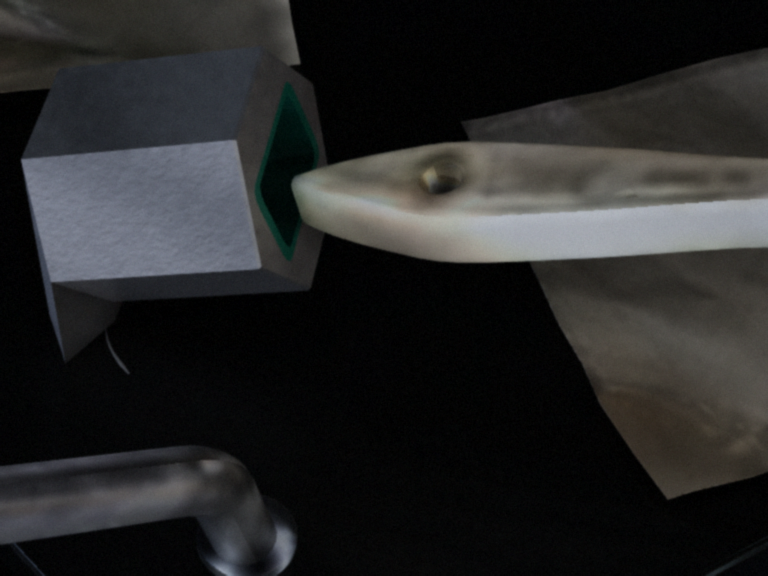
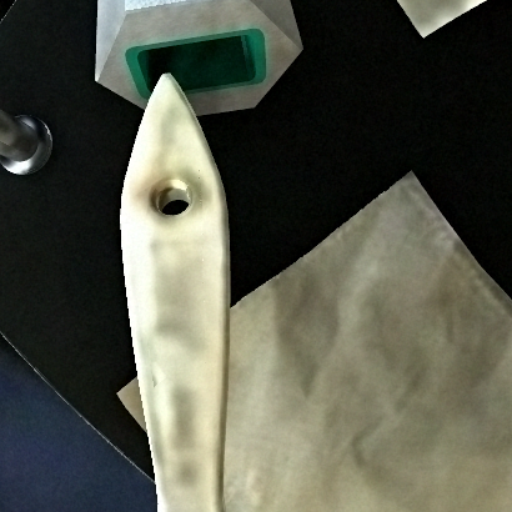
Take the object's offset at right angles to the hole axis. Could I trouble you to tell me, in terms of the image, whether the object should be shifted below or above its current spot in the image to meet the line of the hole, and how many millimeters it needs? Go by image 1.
Above, 5.8 mm

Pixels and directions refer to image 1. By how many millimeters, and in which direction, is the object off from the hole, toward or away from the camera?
4.5 mm toward the camera

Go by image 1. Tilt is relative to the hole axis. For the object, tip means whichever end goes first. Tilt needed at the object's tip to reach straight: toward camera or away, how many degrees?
Away, 2°

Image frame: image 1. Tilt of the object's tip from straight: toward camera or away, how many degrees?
Toward, 2°

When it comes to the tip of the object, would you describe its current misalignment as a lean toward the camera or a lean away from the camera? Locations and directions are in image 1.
Toward

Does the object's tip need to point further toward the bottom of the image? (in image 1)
Yes

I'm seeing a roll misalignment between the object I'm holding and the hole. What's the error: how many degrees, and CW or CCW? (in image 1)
3° CW
